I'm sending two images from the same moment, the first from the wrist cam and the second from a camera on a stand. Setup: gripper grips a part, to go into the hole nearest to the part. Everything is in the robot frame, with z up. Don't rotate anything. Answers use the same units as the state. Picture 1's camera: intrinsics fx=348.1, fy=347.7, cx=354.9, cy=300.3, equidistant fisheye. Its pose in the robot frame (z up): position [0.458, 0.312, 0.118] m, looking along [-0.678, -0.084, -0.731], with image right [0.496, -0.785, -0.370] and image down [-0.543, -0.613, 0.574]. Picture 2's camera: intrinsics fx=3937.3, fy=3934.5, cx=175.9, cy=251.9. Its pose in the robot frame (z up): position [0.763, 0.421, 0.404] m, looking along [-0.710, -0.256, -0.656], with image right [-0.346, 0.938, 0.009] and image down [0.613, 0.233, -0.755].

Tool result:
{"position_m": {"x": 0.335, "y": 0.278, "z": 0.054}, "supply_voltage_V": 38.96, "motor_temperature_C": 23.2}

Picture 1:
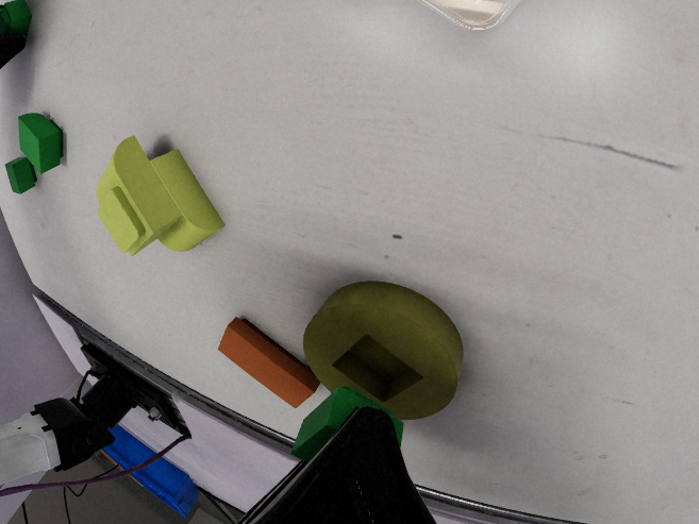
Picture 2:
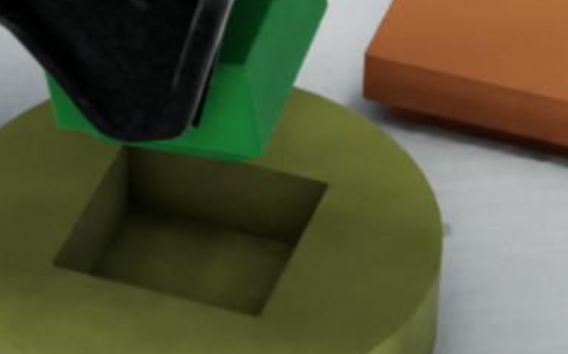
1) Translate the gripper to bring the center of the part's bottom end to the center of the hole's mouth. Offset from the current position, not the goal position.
{"x": 0.005, "y": 0.001, "z": -0.022}
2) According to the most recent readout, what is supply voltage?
38.96 V
